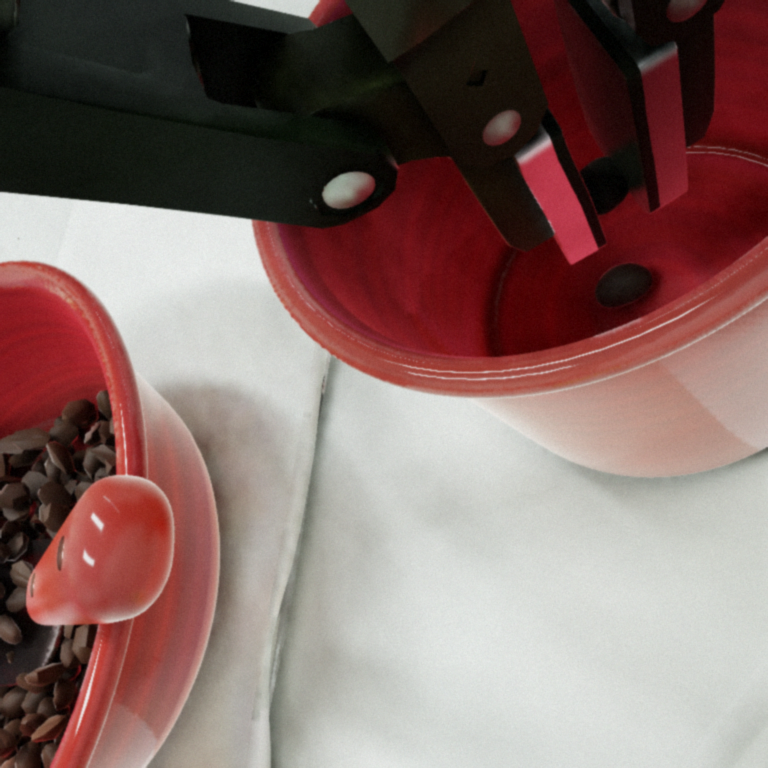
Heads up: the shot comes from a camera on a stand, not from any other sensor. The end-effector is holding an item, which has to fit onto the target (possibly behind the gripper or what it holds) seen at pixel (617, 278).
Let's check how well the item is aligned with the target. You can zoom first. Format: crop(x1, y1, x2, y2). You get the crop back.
crop(530, 140, 750, 360)
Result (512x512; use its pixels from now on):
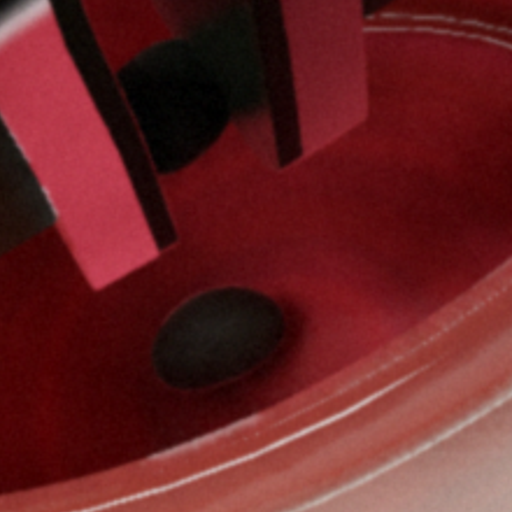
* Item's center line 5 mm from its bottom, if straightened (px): [148, 84]
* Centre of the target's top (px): [203, 322]
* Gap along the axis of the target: 34.1 mm
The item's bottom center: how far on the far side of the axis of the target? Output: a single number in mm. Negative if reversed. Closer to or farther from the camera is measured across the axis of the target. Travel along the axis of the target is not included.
-2.7
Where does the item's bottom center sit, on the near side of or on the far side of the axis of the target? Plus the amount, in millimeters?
2.7 mm to the near side
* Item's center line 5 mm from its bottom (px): [152, 88]
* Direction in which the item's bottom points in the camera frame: [0.47, 0.24, 0.85]
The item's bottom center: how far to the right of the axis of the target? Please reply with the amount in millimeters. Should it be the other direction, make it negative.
5.3
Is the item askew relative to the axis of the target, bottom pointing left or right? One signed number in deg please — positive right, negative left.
-1
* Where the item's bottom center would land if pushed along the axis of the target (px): [270, 315]
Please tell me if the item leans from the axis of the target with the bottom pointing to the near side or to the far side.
Far side
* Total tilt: 5°
